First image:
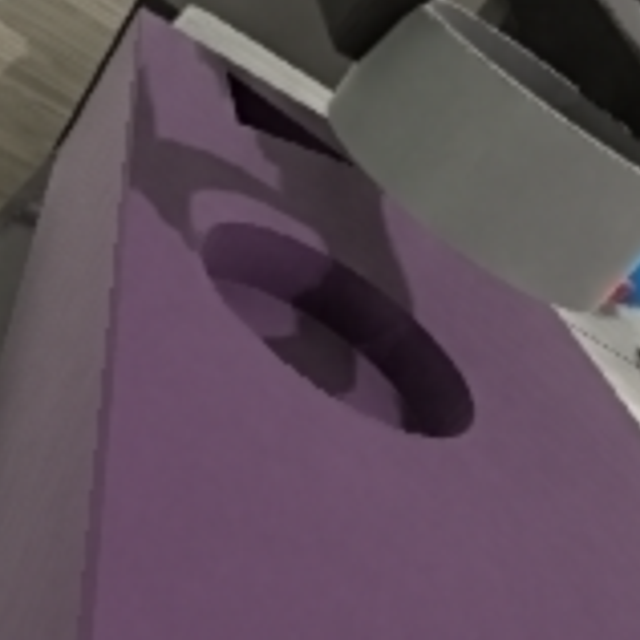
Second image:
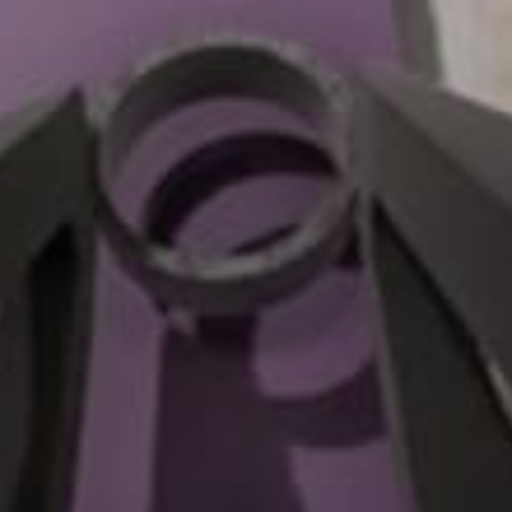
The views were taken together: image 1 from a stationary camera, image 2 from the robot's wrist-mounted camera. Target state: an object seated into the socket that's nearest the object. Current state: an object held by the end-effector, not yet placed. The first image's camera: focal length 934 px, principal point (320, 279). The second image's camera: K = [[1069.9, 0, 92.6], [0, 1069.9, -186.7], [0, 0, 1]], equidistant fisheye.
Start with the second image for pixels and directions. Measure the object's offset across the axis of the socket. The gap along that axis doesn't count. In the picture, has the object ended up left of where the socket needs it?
Yes
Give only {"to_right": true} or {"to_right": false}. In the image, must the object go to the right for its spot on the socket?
{"to_right": true}
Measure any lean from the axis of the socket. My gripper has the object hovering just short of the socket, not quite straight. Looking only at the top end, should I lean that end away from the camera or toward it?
Toward the camera.
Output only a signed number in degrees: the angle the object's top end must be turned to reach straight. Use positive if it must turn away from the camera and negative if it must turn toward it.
-4
